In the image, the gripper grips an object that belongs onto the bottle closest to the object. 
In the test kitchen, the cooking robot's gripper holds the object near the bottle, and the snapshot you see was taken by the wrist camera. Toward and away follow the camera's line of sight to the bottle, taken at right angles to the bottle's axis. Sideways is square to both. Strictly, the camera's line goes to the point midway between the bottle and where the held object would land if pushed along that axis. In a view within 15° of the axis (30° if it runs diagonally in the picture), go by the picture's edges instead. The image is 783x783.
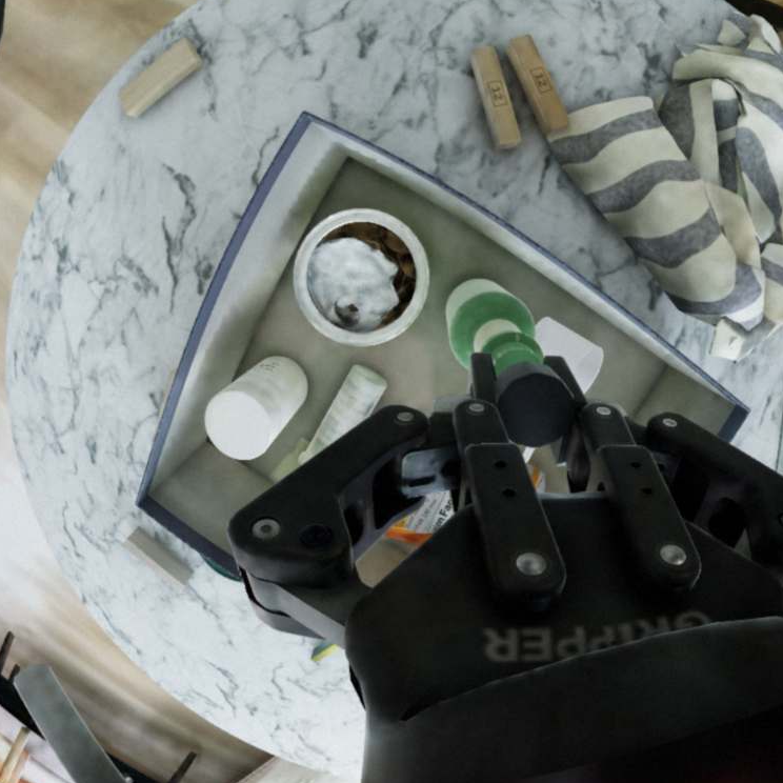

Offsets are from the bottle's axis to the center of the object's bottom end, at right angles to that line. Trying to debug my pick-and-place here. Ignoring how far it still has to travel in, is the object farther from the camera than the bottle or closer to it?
Closer
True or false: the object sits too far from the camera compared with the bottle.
False
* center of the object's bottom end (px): (526, 396)
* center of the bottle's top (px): (517, 375)
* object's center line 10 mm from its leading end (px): (532, 407)
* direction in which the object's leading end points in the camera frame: [-0.01, -0.24, 0.97]
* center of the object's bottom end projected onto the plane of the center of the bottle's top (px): (509, 365)
